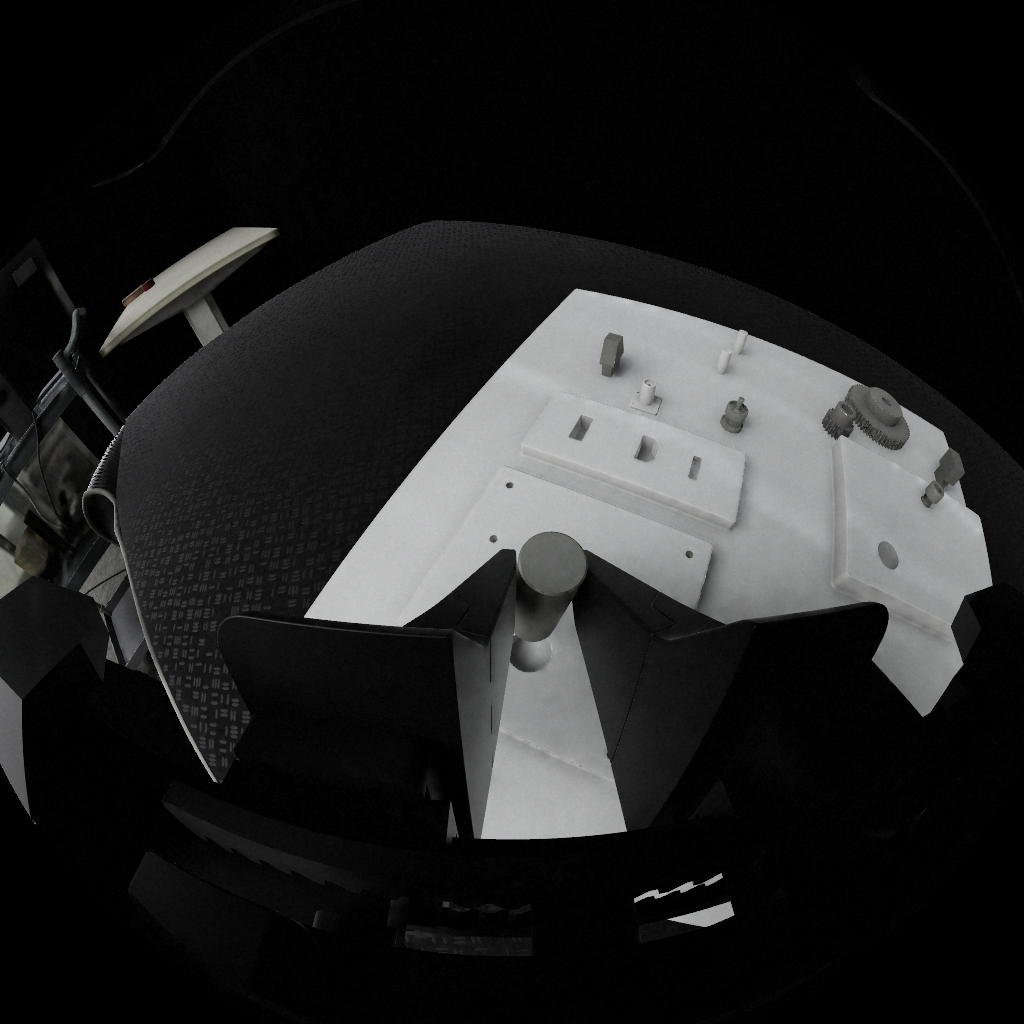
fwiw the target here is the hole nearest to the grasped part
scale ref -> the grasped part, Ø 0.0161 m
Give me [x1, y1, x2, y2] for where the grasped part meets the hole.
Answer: [400, 520, 610, 730]
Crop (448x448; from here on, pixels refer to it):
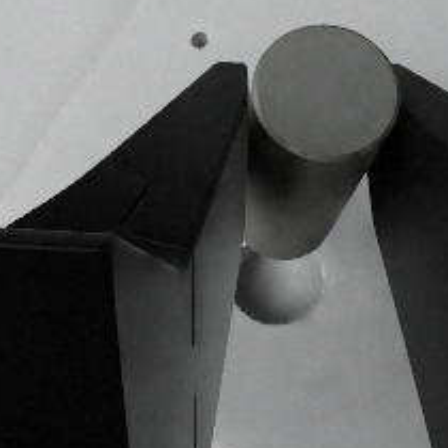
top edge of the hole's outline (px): (276, 233)
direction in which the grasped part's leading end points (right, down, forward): [-0.05, 0.51, 0.86]

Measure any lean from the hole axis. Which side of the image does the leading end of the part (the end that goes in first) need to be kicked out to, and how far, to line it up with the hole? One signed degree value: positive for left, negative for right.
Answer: -8°

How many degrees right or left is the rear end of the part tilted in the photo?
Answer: 8° right.
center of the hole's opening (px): (277, 278)
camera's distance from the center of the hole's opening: 15.5 cm

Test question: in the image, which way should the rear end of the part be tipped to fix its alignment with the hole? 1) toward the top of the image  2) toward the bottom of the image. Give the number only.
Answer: 1

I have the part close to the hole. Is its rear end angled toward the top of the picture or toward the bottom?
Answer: Bottom

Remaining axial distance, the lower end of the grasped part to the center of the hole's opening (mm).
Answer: Can't tell exactly from nearly end-on: about 11 to 28 mm. A look from the side would settle it.

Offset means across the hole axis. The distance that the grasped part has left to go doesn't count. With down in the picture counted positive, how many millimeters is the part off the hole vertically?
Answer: -6.0 mm

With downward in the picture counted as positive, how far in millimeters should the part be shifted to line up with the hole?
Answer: +6.0 mm
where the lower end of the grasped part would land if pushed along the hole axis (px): (287, 247)
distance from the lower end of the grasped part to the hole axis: 6.3 mm
